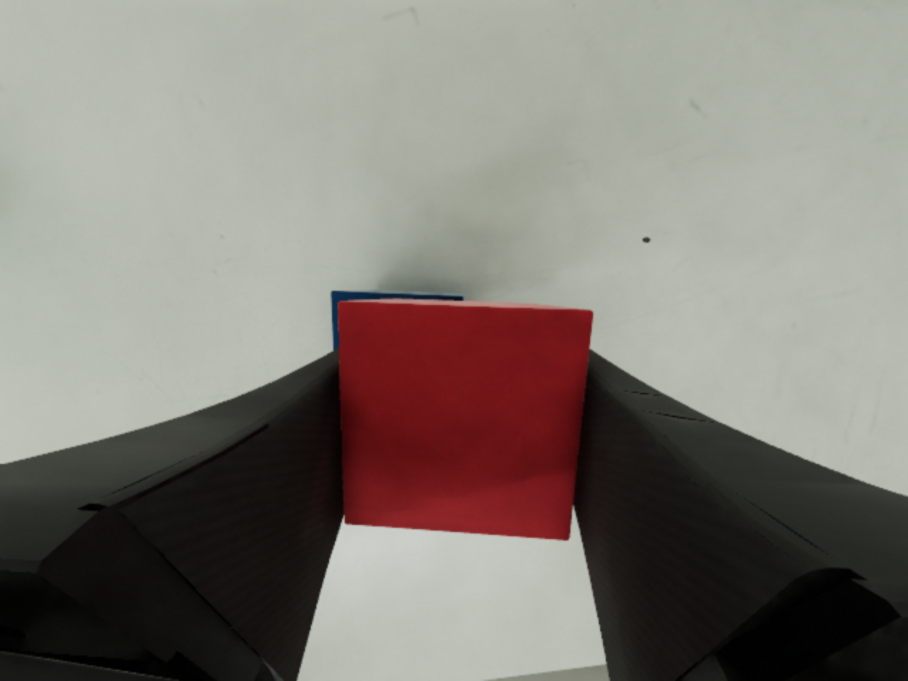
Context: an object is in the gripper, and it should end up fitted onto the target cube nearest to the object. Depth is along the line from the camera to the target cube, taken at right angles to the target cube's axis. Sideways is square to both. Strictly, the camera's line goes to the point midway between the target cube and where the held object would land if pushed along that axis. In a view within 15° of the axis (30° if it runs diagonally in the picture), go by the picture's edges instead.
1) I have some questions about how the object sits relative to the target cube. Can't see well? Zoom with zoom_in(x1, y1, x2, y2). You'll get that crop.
zoom_in(270, 100, 740, 570)
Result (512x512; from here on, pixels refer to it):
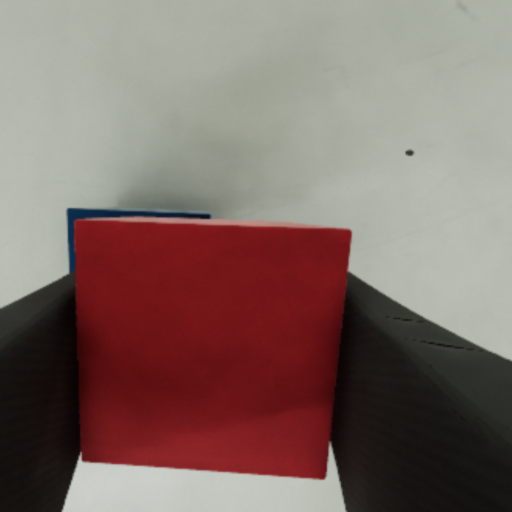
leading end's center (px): (210, 292)
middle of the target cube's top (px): (137, 282)
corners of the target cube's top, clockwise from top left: (64, 207), (211, 213), (205, 352), (70, 344)
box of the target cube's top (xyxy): [64, 207, 211, 352]
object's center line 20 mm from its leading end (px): (208, 308)
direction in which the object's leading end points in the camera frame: [0.05, -0.15, 0.99]
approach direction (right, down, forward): [0.06, -0.18, 0.98]
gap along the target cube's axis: 1.7 mm
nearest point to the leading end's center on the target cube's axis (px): (136, 283)
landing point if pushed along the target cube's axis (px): (210, 290)

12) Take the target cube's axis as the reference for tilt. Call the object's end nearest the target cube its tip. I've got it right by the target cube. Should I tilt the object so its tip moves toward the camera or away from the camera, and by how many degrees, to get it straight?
Tip toward the camera, 2°
